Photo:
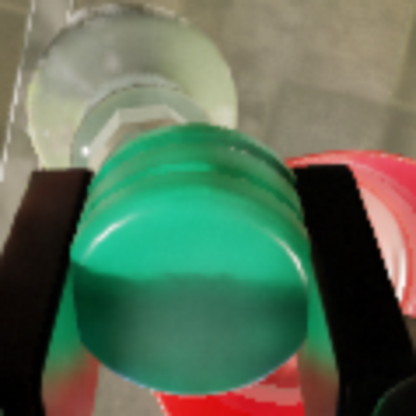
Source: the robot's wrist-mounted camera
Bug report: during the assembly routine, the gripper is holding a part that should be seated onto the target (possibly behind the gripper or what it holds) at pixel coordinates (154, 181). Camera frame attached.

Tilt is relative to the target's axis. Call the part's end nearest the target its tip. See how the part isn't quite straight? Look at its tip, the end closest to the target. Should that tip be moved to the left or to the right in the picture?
Left
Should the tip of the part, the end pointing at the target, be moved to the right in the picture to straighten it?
No
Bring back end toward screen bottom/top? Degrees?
Toward screen top, 13°
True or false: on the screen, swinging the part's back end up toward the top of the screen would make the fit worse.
False
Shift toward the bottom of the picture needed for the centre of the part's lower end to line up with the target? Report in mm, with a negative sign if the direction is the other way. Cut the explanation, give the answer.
3.1
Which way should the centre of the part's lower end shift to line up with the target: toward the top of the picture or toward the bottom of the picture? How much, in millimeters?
3.1 mm down
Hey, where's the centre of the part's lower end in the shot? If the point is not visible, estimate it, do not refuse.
(195, 223)
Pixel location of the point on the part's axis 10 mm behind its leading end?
(193, 271)
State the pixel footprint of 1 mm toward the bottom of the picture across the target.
6.3
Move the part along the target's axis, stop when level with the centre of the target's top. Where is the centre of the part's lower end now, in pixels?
(168, 161)
